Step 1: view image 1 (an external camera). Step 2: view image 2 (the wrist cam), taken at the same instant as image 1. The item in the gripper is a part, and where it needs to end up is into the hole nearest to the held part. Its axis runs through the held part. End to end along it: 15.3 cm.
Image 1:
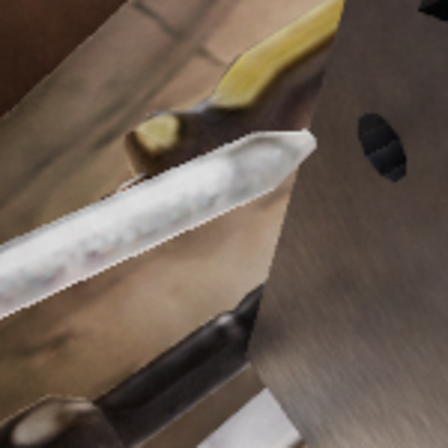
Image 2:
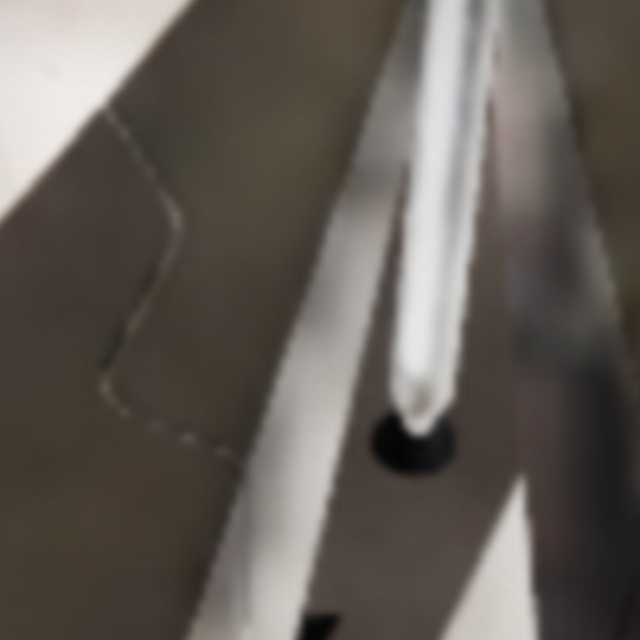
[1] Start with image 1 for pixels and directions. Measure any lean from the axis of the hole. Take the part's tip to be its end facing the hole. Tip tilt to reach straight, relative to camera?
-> 3.1° toward the camera.
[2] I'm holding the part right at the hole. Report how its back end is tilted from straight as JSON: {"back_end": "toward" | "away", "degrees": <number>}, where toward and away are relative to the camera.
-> {"back_end": "toward", "degrees": 3.1}
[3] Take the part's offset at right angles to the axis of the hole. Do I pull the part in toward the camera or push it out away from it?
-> Push it out away from the camera, 3 mm.
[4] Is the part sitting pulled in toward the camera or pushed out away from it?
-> Pulled in toward the camera, 3 mm.
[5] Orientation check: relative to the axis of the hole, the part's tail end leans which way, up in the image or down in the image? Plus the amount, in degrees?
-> 3.4° up
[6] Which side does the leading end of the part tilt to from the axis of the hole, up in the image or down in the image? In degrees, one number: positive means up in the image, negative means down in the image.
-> -3.4
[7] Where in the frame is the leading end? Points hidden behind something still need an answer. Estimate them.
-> [310, 140]
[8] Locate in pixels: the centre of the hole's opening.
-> [381, 146]
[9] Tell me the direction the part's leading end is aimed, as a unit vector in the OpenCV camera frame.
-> [0.84, -0.41, 0.35]
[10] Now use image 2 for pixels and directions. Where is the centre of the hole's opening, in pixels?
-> [413, 442]
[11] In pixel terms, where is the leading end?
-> [417, 424]
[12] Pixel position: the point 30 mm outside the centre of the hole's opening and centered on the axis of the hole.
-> [450, 134]
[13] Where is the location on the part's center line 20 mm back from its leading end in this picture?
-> [443, 232]
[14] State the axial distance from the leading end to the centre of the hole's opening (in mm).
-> 7
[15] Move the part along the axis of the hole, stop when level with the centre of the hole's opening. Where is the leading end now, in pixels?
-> [408, 493]
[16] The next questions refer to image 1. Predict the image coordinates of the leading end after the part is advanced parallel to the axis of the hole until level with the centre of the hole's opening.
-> [382, 102]
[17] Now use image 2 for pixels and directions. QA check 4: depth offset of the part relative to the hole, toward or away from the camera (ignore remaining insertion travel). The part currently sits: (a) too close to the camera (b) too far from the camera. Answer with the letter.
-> a
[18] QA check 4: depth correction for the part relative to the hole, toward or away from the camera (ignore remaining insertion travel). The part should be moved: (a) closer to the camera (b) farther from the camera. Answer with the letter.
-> b
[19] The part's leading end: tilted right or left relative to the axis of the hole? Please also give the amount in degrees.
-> 0.5° left
